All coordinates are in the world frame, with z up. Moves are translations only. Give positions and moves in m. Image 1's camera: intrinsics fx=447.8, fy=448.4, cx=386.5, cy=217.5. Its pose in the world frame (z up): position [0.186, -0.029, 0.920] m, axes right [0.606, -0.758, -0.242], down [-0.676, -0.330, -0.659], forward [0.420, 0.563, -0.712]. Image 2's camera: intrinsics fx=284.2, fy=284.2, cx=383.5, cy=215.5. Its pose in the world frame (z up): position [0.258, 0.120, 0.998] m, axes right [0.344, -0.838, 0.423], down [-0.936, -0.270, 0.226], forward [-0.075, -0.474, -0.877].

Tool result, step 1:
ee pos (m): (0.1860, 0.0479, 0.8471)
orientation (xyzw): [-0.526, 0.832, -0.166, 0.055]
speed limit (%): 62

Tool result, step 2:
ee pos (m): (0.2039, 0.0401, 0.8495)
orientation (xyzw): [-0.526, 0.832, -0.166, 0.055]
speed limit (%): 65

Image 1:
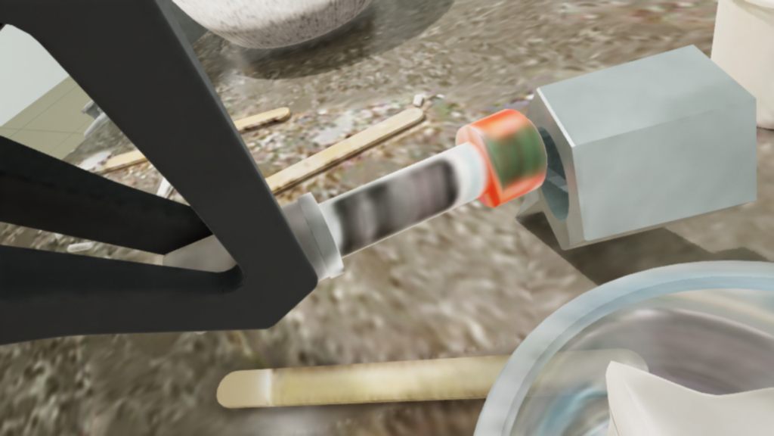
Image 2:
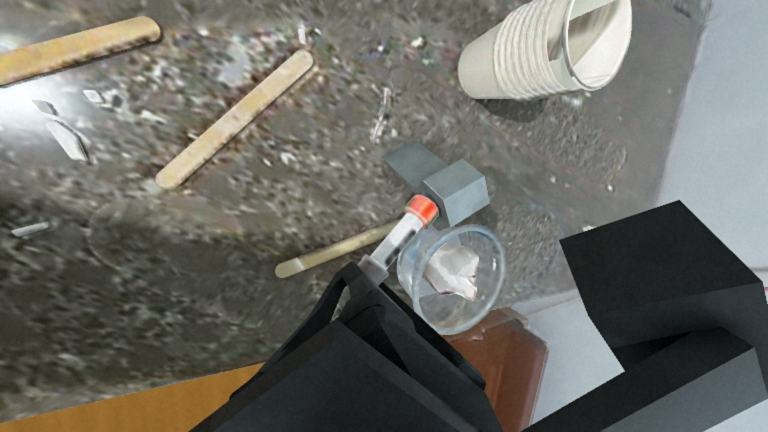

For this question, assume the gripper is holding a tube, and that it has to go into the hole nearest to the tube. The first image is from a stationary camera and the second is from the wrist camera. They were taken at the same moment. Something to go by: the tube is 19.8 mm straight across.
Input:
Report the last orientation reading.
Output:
[-0.526, 0.832, -0.166, 0.055]
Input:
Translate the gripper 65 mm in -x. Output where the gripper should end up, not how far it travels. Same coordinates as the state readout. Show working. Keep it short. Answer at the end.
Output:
Now at (0.2039, 0.0401, 0.8495)
Move by (-0.0650, 0.0000, 0.0000)
x: 0.2039 - 0.0650 = 0.1389
y: 0.0401 + 0.0000 = 0.0401
z: 0.8495 + 0.0000 = 0.8495
So: (0.1389, 0.0401, 0.8495)
